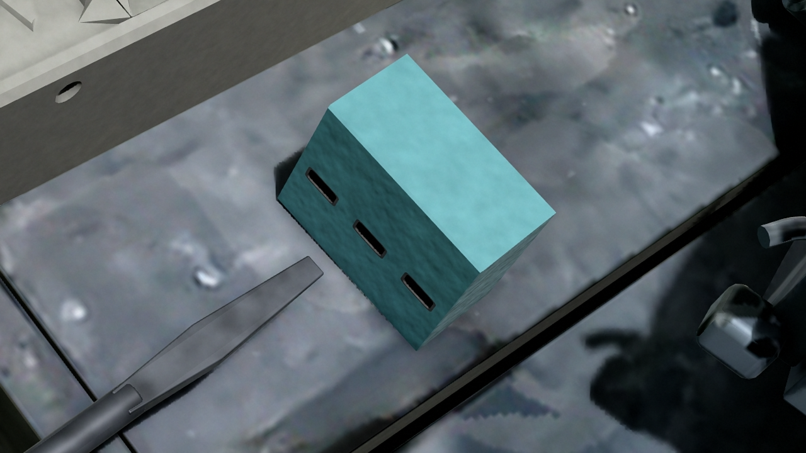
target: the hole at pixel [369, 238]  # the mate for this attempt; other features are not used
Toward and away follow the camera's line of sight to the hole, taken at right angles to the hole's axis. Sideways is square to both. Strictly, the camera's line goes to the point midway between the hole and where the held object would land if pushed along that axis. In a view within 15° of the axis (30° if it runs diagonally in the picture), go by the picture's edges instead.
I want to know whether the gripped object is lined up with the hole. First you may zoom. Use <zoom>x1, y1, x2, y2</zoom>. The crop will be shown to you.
<zoom>180, 90, 440, 350</zoom>
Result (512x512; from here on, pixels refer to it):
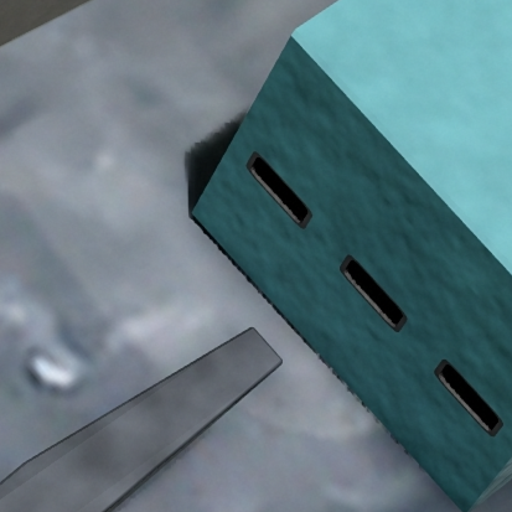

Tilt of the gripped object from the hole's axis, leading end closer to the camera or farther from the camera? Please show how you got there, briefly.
Leading end at (267,344)
20 mm back along its center line: (125,447)
If it were straight, that would be at (127,447)
The difference has a component of 2.5 px farther from the camera
At about 4.73 px/mm, that's 2.5 / 4.73 = 0.5 mm
Its rear end leans asin(0.5 / 20) = 1° that way, so its leading end points closer to the camera
Final answer: closer

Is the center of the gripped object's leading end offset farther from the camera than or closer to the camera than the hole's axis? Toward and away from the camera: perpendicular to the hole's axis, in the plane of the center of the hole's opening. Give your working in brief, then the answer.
Leading end at (267,344), hole at (373,293)
Gap along the axis ≈ 19.3 mm
Pushed straight in, it lands at (394,251)
Its miss has a component of 42.4 px closer to the camera
Scale that way ≈ 5.11 px/mm
Offset = 42.4 / 5.11 = 8.3 mm
Final answer: closer

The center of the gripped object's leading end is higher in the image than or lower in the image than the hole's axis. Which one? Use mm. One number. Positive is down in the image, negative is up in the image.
-2.3

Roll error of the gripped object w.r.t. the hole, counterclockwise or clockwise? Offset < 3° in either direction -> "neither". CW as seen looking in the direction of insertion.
neither

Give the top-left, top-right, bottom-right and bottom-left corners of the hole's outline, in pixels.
(352,257), (404,314), (393,329), (342,272)

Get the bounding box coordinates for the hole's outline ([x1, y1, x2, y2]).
[342, 257, 404, 329]

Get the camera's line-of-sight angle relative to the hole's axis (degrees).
57

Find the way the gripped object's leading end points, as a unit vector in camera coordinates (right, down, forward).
[0.68, -0.50, 0.53]

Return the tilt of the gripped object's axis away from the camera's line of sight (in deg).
61

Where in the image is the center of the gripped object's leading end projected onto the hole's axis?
(248,386)

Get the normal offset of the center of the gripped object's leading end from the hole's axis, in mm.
8.6

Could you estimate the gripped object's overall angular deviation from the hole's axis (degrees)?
2
